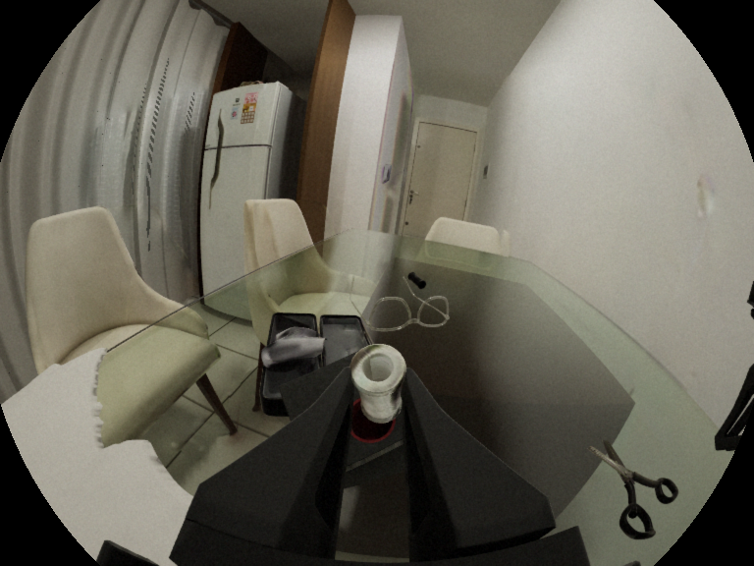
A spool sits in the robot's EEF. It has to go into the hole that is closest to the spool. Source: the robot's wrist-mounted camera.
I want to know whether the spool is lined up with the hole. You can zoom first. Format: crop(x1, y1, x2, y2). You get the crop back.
crop(320, 360, 450, 490)
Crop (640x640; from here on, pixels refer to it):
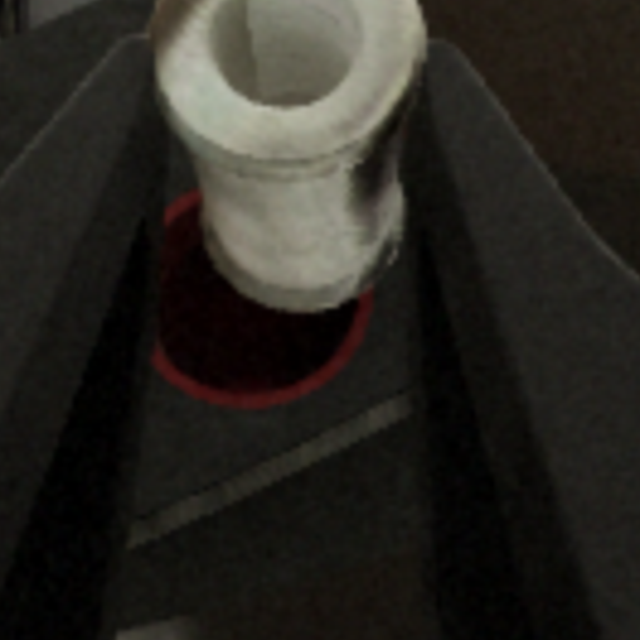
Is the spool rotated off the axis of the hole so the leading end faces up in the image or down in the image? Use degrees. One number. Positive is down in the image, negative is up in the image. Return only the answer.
1
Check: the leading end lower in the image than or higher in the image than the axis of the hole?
Higher
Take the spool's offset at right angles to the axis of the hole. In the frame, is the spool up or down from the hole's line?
It's up from the line in the frame.
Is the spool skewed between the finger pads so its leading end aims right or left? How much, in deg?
Right, 3°
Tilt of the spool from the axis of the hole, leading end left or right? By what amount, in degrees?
0°
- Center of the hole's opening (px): (248, 290)
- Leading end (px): (303, 219)
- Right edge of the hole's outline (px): (359, 288)
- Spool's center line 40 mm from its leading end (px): (284, 87)
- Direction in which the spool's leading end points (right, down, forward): [0.05, 0.66, 0.75]
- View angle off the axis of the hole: 13°
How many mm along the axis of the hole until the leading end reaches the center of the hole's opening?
Can't tell exactly from nearly end-on: roughly 11 to 29 mm. A look from the side would help.
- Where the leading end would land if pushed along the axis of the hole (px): (310, 268)
